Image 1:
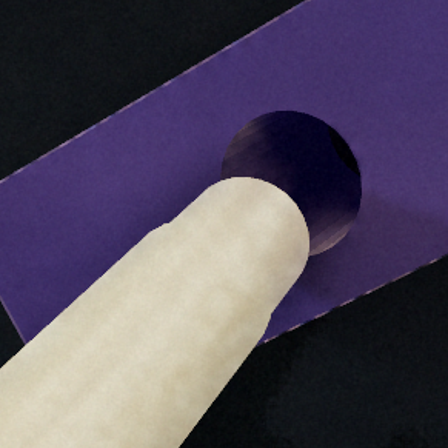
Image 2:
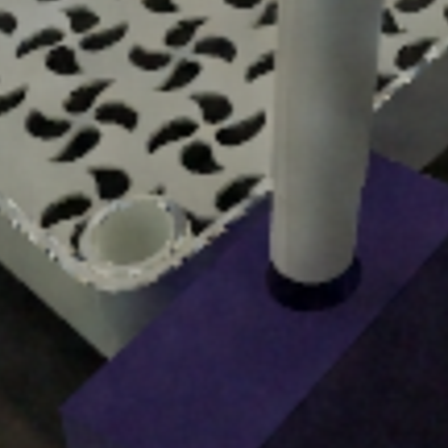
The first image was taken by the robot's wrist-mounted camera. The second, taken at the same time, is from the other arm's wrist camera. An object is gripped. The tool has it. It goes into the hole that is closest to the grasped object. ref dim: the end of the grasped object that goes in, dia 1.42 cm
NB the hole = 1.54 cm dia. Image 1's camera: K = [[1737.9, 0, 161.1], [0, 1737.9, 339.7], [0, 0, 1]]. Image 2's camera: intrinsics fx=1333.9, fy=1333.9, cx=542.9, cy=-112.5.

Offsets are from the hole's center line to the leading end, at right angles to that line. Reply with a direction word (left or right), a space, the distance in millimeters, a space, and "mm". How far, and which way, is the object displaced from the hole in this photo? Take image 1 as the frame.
left 1.2 mm

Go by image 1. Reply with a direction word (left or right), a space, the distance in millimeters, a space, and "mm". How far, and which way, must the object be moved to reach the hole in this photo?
right 1.2 mm

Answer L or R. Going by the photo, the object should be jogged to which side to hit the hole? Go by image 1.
R

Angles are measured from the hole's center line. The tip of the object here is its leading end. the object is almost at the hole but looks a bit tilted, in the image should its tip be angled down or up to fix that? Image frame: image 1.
its tip should be angled down.

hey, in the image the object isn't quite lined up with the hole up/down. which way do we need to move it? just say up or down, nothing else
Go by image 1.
up

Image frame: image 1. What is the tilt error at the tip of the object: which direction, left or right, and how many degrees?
Left, 5.3°

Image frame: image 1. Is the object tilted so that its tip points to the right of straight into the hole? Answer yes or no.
no
